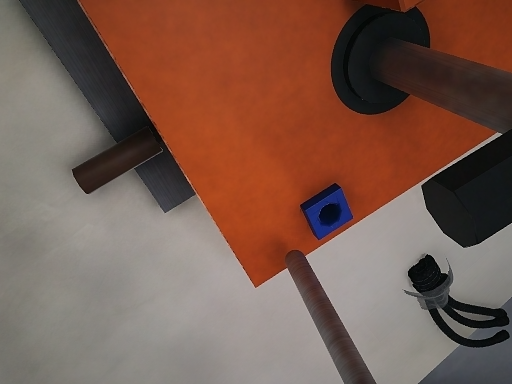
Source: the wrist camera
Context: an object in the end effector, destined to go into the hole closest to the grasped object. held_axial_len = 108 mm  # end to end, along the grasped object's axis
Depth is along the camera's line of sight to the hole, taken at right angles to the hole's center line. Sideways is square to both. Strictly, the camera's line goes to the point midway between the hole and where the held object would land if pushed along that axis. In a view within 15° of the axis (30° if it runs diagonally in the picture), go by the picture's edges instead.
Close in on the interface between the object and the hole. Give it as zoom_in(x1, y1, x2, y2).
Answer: zoom_in(170, 150, 370, 350)
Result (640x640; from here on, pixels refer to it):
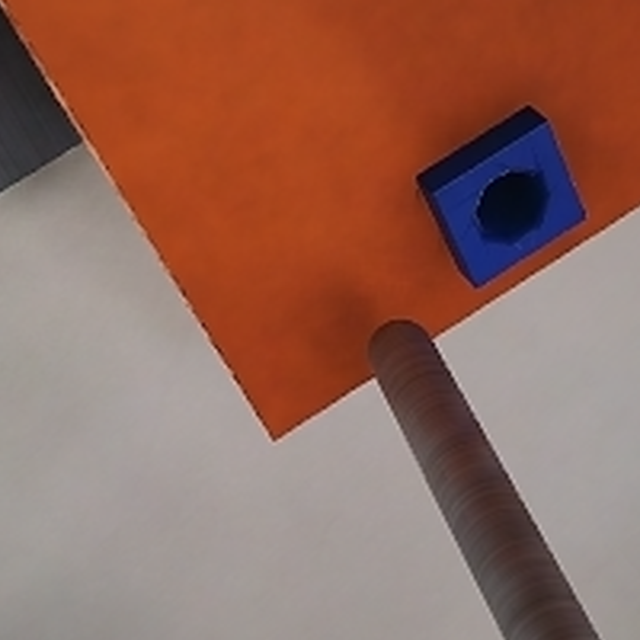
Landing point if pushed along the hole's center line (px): (371, 310)
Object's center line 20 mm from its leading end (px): (445, 438)
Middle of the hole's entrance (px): (512, 207)
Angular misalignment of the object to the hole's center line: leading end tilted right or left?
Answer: Right
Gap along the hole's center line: 5.5 mm
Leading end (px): (390, 333)
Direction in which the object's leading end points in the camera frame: [-0.24, -0.47, 0.85]
